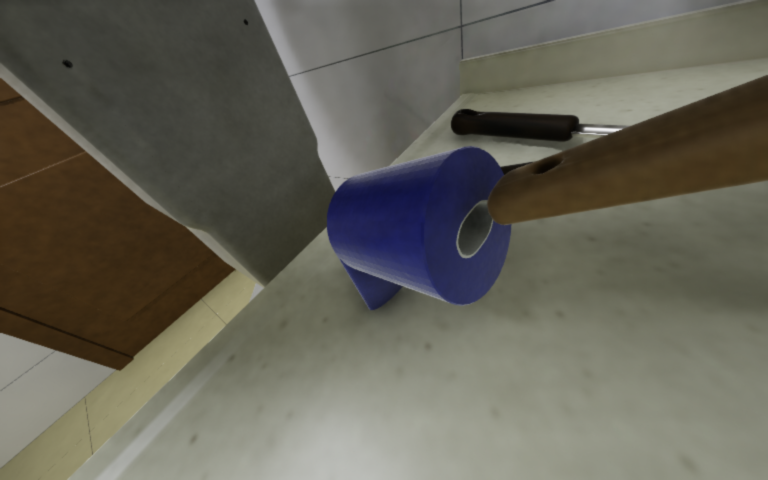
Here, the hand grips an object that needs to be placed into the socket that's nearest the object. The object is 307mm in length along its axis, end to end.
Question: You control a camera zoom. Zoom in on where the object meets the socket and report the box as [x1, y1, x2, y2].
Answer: [378, 0, 768, 390]
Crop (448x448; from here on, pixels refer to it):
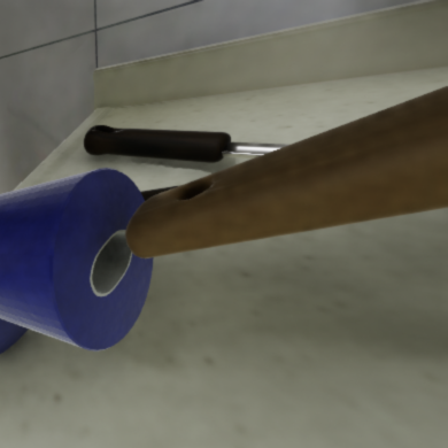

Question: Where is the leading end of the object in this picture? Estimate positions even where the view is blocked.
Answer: [135, 229]

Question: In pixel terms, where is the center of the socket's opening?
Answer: [113, 262]

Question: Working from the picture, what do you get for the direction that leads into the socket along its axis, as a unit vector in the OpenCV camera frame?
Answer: [-0.61, -0.09, 0.78]

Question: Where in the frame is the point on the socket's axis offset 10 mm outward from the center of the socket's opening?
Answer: [149, 264]

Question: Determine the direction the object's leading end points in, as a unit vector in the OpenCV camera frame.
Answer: [-0.56, 0.12, 0.82]

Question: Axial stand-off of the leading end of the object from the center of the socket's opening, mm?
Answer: 7 mm

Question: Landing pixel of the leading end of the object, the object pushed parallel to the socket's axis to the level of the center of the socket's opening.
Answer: [109, 231]

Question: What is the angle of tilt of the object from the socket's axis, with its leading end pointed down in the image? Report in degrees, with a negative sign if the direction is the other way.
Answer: 12

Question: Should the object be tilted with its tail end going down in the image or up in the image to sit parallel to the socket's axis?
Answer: down

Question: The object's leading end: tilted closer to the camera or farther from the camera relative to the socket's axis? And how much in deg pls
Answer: 3° farther

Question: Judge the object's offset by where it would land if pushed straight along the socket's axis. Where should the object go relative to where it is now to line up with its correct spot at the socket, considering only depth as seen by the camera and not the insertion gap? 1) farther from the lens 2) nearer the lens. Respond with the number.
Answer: 1

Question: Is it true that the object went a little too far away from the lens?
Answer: No

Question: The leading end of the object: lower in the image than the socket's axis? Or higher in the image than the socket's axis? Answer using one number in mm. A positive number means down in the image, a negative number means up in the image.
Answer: -9

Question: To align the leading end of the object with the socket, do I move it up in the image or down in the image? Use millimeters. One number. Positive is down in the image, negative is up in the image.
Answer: 9
